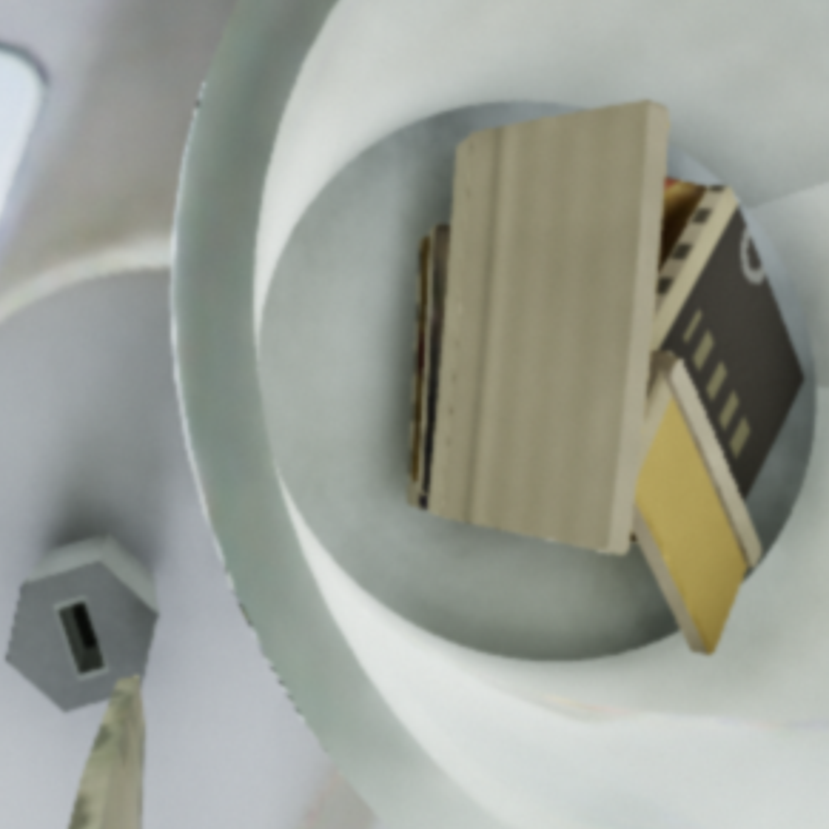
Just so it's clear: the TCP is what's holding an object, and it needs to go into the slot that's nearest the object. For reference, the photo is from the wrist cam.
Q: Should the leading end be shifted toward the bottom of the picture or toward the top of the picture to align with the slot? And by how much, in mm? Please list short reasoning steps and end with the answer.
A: Leading end at (129, 683), slot at (81, 638)
Gap along the axis ≈ 7.7 mm
Pushed straight in, it lands at (129, 669)
Its miss has a component of 31.1 px toward the bottom of the picture
Scale that way ≈ 10.3 px/mm
Offset = 31.1 / 10.3 = 3.0 mm
=> up, 3.0 mm
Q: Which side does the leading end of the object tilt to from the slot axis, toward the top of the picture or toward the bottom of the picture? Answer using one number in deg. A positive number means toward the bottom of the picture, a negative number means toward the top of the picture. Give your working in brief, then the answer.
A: Leading end at (129, 683)
30 mm back along its center line: (117, 809)
If it were straight, that would be at (126, 757)
The difference has a component of 52.9 px toward the bottom of the picture
At about 13.69 px/mm, that's 52.9 / 13.69 = 3.9 mm
Its rear end leans asin(3.9 / 30) = 7° that way, so its leading end points toward the top of the picture
=> -7
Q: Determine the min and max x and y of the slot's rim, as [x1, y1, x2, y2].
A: [57, 601, 105, 674]
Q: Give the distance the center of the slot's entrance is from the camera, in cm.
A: 13.8 cm
